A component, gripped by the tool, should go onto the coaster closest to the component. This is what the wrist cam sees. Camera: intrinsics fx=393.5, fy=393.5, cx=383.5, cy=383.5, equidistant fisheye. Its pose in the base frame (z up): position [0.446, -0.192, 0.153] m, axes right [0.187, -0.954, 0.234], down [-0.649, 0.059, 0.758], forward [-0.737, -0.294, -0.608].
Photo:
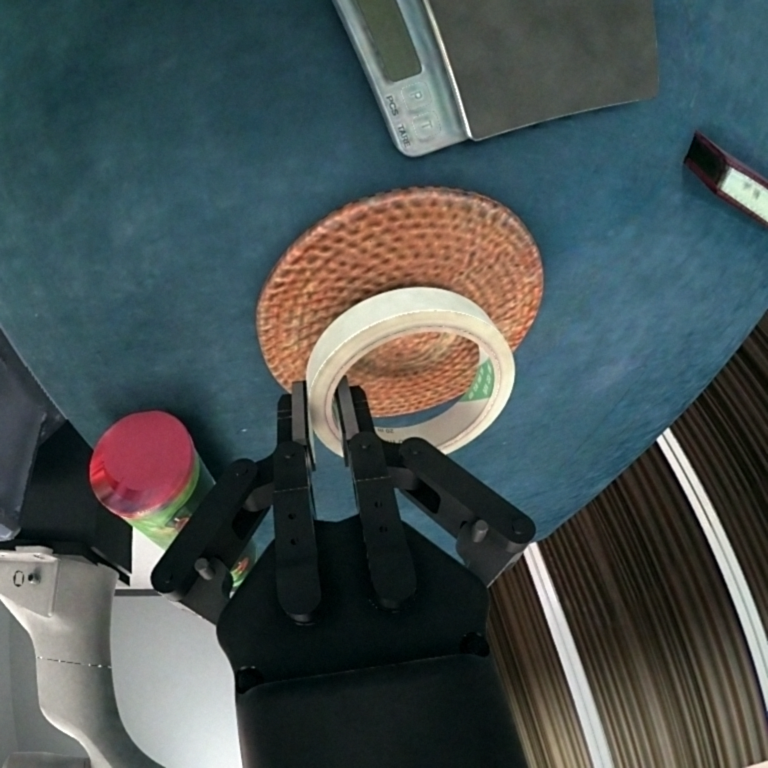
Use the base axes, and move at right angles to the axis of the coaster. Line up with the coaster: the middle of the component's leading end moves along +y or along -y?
-y

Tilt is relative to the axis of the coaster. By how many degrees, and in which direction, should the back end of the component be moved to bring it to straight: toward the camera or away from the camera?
10°, away from the camera

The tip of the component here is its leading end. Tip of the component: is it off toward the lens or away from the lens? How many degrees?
Away from the lens, 10°

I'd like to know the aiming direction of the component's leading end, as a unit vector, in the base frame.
[-0.15, -0.07, -0.99]

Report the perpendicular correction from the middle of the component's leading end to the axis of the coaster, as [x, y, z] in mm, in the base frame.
[6.3, -9.6, 0.0]

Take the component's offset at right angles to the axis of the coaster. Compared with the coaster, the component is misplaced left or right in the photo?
Left

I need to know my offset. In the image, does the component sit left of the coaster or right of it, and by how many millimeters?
Left of it, 11.5 mm

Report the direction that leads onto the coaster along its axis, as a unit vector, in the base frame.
[0.00, 0.00, -1.00]

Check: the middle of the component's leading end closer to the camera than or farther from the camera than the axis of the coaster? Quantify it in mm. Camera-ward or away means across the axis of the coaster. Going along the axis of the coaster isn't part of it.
farther, 1.0 mm
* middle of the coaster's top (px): (412, 329)
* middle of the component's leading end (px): (406, 374)
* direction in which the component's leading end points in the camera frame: [-0.19, -0.65, 0.73]
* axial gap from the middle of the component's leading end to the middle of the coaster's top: 26.1 mm
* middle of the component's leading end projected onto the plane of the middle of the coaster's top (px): (393, 338)
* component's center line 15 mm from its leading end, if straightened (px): (415, 398)
